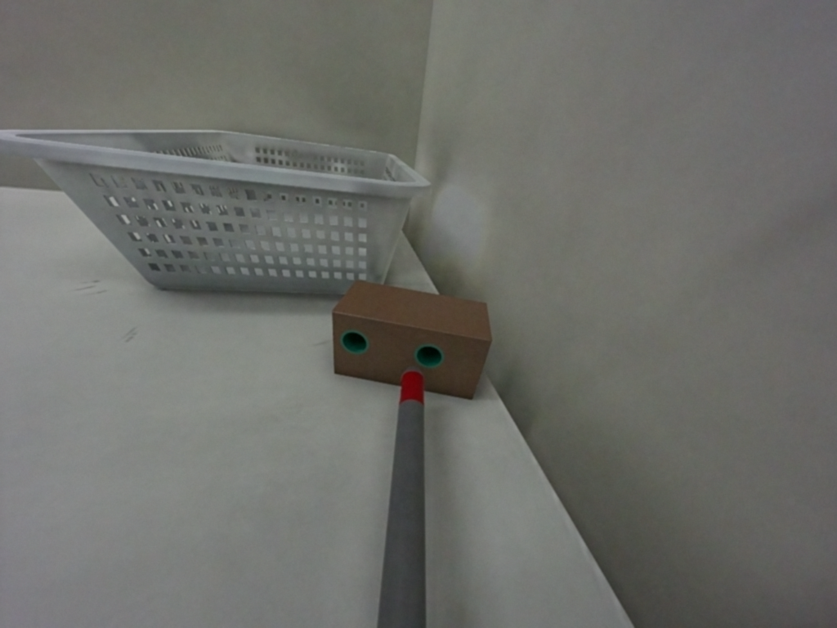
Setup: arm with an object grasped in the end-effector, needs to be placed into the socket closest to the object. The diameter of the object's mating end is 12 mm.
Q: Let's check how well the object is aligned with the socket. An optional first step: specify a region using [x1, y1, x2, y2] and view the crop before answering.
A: [340, 330, 460, 450]
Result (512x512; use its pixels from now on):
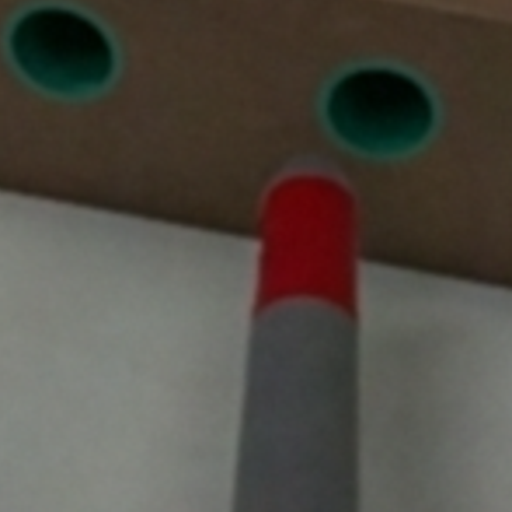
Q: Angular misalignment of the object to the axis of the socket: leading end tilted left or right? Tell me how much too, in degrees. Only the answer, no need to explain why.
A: left, 6°
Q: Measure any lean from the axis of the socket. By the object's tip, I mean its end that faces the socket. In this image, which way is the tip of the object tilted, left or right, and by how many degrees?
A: Left, 6 degrees
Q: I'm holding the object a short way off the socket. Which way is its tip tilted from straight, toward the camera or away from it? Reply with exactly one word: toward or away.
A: away
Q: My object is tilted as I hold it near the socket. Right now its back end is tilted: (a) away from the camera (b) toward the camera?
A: b
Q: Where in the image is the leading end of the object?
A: (311, 176)
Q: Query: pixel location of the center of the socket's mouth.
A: (379, 111)
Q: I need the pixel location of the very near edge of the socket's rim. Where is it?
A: (387, 69)
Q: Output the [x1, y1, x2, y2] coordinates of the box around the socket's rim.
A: [327, 68, 432, 152]
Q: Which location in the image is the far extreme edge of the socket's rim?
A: (371, 151)
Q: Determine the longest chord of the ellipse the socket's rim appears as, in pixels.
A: 106 px
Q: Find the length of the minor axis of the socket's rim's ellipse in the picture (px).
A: 83 px
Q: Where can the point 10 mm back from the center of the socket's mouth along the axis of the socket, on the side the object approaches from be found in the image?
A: (371, 161)
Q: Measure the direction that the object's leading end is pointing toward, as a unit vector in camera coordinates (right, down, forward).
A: [0.01, -0.46, 0.89]
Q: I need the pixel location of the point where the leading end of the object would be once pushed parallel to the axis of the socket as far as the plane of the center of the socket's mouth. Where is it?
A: (326, 104)
